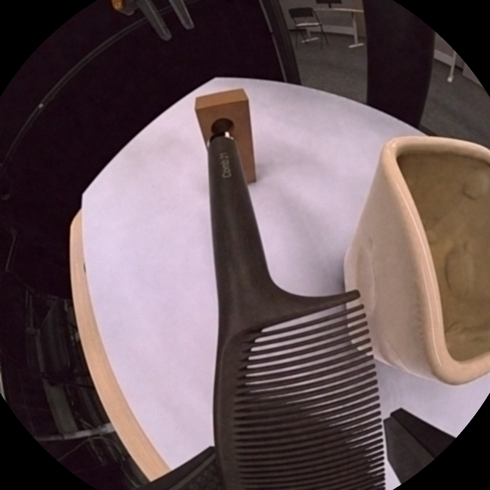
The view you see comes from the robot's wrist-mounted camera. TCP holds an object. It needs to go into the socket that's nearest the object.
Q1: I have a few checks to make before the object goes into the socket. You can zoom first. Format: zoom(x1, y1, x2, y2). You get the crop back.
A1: zoom(110, 70, 290, 250)
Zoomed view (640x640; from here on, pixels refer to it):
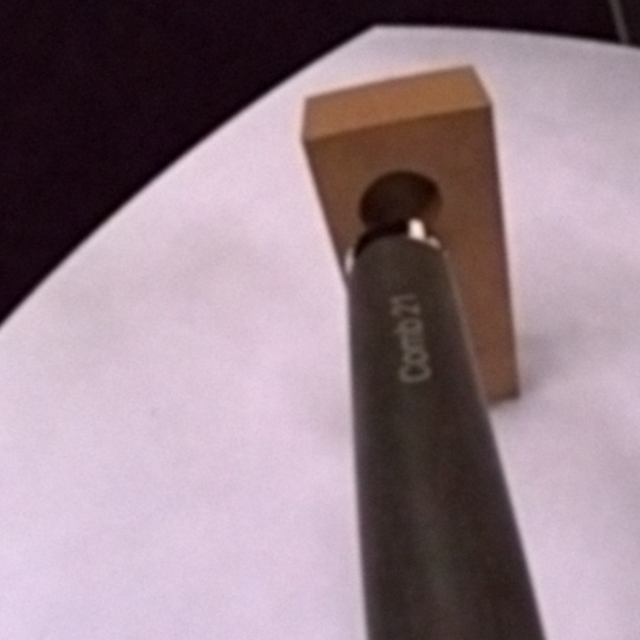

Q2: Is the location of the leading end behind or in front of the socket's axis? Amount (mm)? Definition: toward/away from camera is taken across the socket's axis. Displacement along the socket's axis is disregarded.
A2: in front, 7.2 mm

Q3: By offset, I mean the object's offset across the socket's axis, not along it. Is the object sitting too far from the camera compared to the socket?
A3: No

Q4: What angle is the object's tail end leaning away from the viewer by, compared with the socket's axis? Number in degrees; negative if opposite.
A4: -5

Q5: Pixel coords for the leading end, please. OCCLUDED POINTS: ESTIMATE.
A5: [396, 258]

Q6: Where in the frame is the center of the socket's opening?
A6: [400, 206]

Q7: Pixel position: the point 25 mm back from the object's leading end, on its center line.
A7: [406, 330]

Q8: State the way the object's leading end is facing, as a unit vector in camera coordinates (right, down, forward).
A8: [-0.16, -0.84, 0.52]

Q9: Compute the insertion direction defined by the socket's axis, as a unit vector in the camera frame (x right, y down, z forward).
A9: [-0.16, -0.88, 0.45]

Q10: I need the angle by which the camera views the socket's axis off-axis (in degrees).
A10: 29°

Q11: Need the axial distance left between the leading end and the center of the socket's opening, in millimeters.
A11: 33.6 mm

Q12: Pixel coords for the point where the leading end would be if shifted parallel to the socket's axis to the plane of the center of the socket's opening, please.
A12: [385, 182]

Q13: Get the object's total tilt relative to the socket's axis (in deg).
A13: 5°
